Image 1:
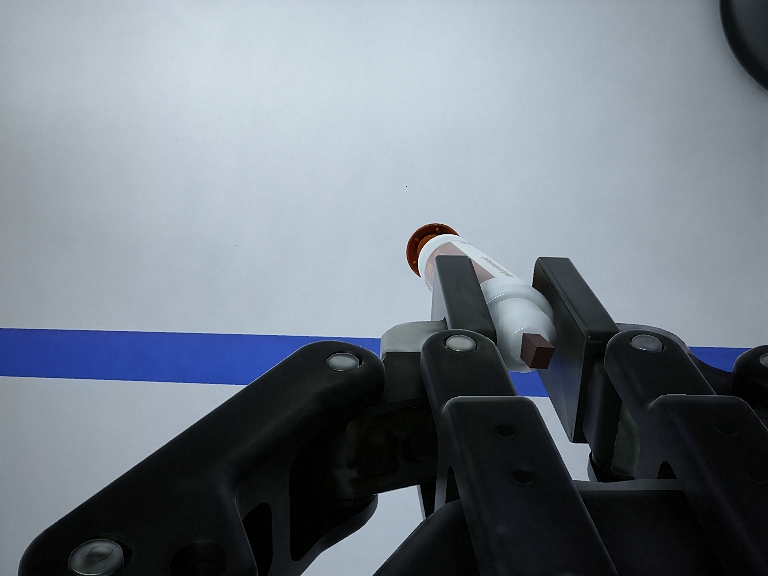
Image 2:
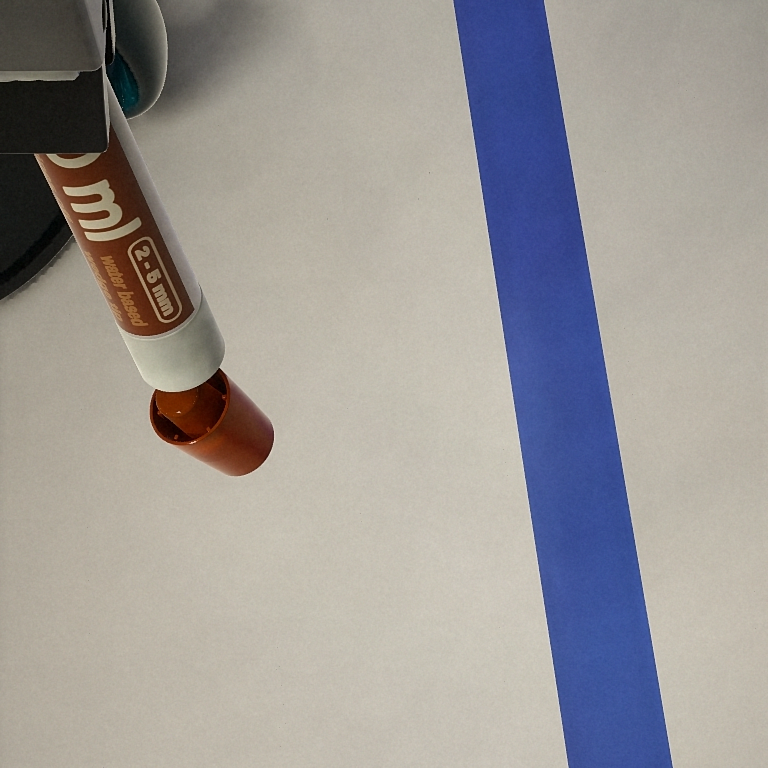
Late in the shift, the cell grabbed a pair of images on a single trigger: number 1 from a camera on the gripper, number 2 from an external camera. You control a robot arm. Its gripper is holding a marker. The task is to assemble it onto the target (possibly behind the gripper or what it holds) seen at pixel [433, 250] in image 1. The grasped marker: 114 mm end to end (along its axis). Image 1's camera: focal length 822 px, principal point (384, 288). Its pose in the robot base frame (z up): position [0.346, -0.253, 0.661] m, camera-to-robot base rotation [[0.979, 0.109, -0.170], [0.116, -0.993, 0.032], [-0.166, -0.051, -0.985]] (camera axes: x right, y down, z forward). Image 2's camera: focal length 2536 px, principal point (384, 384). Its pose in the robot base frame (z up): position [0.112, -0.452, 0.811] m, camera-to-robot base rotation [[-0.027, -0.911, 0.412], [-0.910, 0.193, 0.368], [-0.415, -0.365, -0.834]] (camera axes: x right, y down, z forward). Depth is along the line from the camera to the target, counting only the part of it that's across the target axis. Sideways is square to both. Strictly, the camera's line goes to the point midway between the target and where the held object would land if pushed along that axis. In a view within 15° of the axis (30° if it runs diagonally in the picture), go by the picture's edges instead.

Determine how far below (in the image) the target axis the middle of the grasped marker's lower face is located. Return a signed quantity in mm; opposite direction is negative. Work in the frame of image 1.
4.3
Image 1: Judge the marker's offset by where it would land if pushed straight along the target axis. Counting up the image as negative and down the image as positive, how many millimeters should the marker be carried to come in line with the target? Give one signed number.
-4.3 mm
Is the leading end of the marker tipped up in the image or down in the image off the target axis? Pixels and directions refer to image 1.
Up
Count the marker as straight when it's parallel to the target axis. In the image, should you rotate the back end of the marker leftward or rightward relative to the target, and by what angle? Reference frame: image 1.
Leftward, 13°
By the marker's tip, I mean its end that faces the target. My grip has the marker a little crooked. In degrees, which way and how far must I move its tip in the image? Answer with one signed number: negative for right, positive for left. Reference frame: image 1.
-13°
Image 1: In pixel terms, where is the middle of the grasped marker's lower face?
(447, 263)
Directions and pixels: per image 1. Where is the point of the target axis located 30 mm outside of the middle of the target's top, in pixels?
(421, 239)
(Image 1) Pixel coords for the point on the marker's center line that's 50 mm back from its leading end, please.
(476, 292)
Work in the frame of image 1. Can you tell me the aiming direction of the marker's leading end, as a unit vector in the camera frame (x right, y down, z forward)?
[-0.06, -0.17, 0.98]
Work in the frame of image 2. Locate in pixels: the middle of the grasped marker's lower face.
(182, 357)
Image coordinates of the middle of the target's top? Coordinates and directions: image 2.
(176, 392)
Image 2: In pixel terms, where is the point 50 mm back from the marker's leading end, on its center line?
(103, 185)
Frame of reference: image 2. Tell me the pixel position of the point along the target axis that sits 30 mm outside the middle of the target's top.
(98, 334)
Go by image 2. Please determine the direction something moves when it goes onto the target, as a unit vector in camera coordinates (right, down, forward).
[0.41, 0.37, 0.83]
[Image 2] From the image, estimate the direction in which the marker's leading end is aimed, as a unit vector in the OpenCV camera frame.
[0.23, 0.61, 0.76]
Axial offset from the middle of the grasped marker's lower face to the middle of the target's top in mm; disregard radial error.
4.3 mm
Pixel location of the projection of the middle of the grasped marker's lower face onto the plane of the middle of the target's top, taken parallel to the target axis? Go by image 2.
(193, 365)
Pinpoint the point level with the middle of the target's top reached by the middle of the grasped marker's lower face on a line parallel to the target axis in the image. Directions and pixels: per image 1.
(448, 264)
